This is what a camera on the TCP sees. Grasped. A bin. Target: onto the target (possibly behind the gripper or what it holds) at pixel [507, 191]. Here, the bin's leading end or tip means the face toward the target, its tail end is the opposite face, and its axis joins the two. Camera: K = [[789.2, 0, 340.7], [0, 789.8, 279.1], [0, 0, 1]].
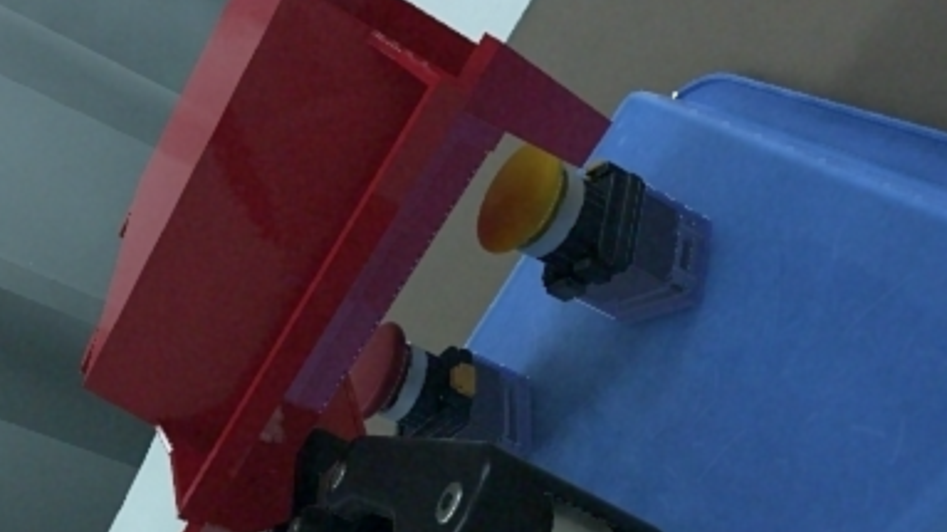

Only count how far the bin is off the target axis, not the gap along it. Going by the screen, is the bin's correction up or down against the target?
The correction is up on the screen.

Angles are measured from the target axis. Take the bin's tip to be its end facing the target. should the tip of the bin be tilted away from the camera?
no

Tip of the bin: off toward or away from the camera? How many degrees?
Away, 3°
